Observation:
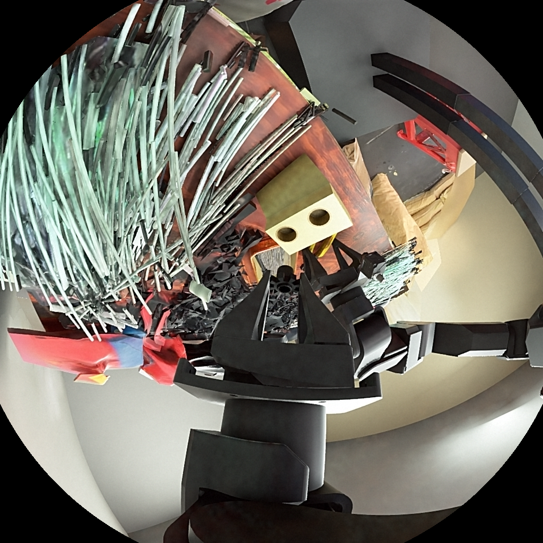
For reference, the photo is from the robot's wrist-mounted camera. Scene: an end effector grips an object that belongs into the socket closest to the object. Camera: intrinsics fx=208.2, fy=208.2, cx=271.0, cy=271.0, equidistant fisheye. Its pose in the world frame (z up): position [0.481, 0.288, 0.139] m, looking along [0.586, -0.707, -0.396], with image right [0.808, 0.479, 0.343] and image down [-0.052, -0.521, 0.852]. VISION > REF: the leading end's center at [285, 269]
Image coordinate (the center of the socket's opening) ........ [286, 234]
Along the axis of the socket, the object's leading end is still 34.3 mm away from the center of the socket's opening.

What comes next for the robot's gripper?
Move the object 8.5 mm to the near side. Then push it straight in.

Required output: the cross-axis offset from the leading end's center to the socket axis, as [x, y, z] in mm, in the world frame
[-3.7, 7.5, -1.9]

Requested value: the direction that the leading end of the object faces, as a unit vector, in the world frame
[0.48, 0.01, -0.88]

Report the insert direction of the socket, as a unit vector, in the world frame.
[0.46, 0.00, -0.89]

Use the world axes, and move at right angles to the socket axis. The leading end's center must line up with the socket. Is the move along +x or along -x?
-x

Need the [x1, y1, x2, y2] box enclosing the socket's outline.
[276, 227, 296, 241]

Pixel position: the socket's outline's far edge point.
[286, 242]

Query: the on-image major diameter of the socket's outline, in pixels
20

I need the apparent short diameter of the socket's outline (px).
15

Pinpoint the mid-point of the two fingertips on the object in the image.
[285, 276]

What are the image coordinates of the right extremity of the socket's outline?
[296, 235]

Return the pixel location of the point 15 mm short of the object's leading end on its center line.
[284, 284]

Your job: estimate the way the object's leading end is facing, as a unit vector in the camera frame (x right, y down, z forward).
[0.09, -0.78, 0.62]

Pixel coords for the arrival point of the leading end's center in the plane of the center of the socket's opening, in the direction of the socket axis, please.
[286, 241]

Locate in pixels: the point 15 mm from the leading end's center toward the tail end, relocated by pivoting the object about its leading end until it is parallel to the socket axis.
[285, 284]

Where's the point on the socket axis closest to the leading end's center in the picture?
[286, 262]
